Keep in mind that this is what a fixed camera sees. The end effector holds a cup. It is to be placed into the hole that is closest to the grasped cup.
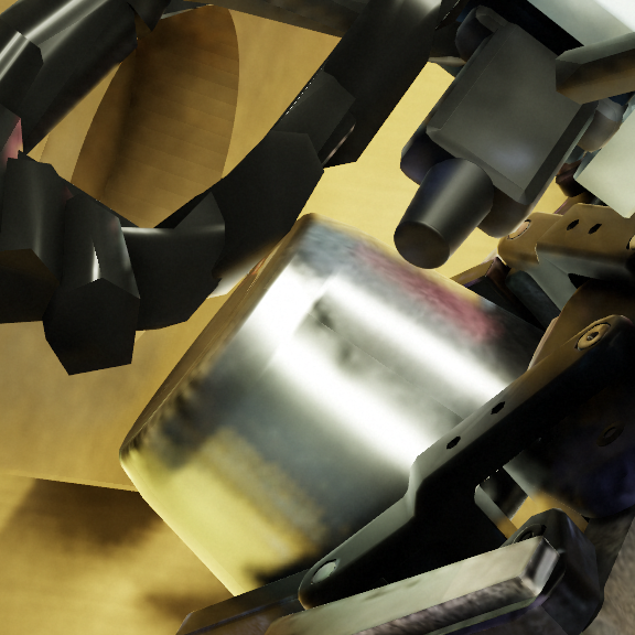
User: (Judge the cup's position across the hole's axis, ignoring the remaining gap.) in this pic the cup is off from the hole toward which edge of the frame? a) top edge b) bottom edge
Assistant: b
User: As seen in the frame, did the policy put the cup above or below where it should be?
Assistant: Below
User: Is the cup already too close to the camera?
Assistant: No
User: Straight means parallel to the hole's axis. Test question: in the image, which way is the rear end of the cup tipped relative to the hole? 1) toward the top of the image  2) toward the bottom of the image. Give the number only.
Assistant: 2
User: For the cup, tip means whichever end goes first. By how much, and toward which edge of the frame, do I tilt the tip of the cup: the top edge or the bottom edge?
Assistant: 18° toward the bottom edge
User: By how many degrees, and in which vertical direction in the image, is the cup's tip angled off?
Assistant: 18° up
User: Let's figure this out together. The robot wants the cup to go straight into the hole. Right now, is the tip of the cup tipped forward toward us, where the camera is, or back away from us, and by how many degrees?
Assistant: Forward toward us, 21 degrees.
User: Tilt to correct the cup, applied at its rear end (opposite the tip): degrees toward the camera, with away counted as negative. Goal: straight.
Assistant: 21°
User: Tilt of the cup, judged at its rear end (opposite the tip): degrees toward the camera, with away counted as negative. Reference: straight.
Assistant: -21°
